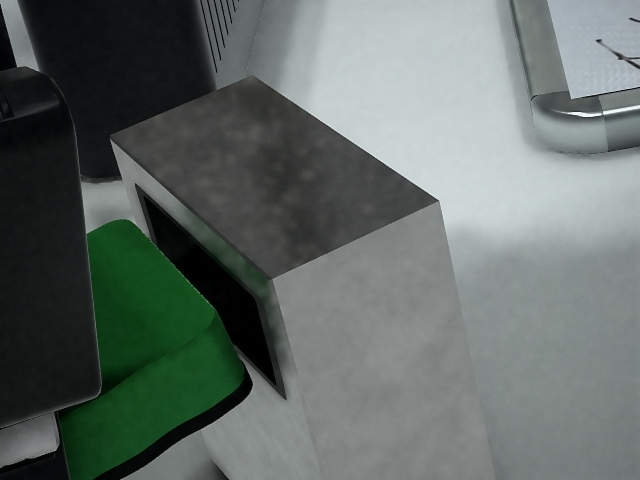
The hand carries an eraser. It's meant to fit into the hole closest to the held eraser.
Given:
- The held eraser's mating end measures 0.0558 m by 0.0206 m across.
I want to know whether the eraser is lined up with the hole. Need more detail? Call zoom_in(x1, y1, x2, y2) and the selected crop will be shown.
zoom_in(20, 120, 370, 470)
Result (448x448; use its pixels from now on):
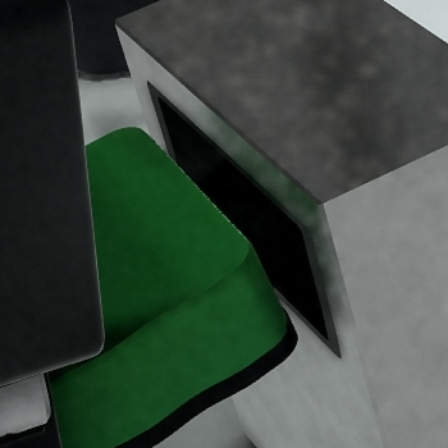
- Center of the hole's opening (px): (240,213)
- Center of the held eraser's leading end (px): (220,226)
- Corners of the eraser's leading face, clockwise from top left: (139,119), (257,243), (307,343), (187,211)
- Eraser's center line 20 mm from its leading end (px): (112,293)
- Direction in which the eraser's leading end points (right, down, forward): [0.83, -0.51, 0.21]
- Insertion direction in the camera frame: [0.86, -0.40, 0.31]
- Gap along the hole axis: 5 mm
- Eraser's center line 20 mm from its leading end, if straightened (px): (106,279)
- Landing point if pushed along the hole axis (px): (248,213)

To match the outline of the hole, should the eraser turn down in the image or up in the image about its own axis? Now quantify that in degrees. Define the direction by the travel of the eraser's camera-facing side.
0°

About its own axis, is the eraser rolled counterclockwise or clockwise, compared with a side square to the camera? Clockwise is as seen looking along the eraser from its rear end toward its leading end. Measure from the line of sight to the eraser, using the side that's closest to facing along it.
Clockwise

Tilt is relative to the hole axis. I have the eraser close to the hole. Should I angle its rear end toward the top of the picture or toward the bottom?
Top

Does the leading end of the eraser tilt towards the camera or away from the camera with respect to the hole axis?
Towards

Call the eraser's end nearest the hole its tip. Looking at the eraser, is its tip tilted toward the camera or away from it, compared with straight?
toward

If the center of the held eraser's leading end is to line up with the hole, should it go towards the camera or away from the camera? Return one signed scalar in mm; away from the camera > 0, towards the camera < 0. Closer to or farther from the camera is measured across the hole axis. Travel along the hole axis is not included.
5

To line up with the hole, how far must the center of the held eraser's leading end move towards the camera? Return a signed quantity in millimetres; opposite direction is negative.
-5
